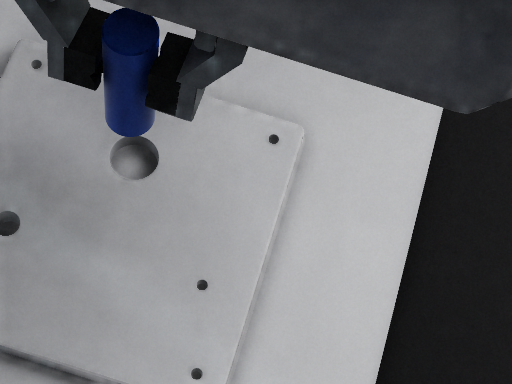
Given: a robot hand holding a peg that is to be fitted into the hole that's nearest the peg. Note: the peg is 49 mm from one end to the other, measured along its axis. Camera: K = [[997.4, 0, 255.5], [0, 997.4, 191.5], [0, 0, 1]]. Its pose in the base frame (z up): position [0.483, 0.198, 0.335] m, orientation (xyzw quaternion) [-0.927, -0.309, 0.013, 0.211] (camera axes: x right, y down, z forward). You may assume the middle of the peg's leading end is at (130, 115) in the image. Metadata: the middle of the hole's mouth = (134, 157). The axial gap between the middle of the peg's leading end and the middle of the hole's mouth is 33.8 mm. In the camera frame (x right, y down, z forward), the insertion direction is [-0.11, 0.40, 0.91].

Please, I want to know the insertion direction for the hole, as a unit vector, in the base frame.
[0.00, 0.00, -1.00]
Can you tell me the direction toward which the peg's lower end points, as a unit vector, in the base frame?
[0.00, -0.02, -1.00]
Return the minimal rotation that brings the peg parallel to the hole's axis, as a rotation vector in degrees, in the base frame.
[1, 0, 0]
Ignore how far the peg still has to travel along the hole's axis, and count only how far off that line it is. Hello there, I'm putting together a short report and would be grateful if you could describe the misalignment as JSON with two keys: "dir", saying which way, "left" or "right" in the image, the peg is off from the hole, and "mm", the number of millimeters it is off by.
{"dir": "left", "mm": 1.1}
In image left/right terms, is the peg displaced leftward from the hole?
Yes
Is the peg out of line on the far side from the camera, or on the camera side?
On the camera side, 1.3 mm.
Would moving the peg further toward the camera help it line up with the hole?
No
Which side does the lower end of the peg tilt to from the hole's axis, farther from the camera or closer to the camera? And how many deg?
0.8° closer
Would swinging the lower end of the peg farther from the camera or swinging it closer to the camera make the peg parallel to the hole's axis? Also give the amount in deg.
0.8° farther
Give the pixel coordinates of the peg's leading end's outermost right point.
(155, 115)
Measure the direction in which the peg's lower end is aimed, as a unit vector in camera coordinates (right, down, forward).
[-0.12, 0.41, 0.90]
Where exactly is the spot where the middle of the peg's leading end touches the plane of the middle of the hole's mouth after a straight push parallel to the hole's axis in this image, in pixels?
(130, 160)
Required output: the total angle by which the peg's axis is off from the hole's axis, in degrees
1.0
